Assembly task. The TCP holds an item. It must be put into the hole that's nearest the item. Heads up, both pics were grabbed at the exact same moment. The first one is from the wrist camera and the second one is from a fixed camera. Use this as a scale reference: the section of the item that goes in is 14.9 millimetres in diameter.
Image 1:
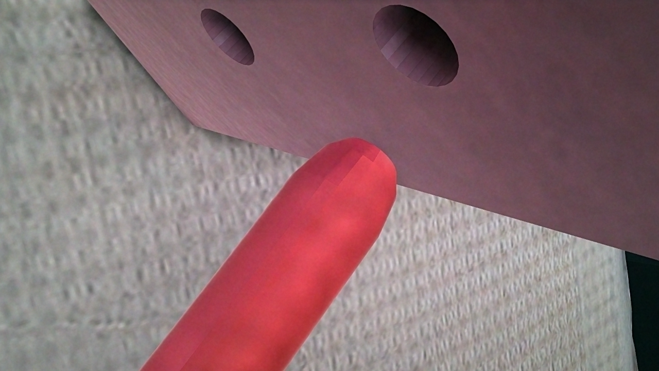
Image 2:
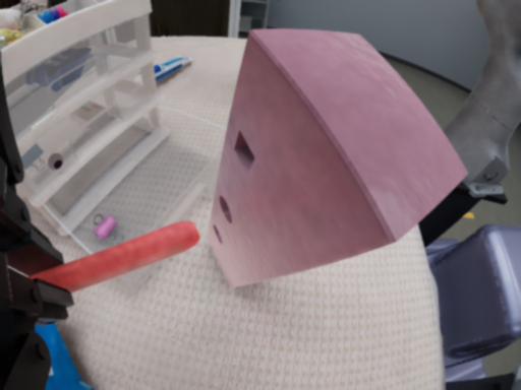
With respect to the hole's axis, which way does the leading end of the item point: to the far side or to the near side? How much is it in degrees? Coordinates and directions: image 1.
far side, 3°

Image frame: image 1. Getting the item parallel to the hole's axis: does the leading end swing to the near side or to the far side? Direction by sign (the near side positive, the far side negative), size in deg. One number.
3

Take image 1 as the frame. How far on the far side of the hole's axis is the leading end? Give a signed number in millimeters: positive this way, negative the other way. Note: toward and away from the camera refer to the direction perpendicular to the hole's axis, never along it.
1.8

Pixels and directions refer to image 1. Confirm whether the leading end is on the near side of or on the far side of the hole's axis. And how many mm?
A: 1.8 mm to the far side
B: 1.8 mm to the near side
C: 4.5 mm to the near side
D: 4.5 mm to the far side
A

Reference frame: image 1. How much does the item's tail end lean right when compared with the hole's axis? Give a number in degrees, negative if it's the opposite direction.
1
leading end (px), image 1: (370,159)
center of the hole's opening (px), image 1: (414,47)
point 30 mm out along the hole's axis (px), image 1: (292,190)
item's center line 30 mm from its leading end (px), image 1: (239,329)
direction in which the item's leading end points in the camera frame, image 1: [0.57, -0.73, 0.37]
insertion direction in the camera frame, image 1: [0.60, -0.73, 0.33]
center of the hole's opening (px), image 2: (225,209)
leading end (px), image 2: (196,230)
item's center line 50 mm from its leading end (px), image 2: (102,264)
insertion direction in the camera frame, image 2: [0.86, -0.34, 0.37]
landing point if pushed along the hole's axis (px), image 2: (230,217)
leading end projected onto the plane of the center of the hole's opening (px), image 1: (437,75)
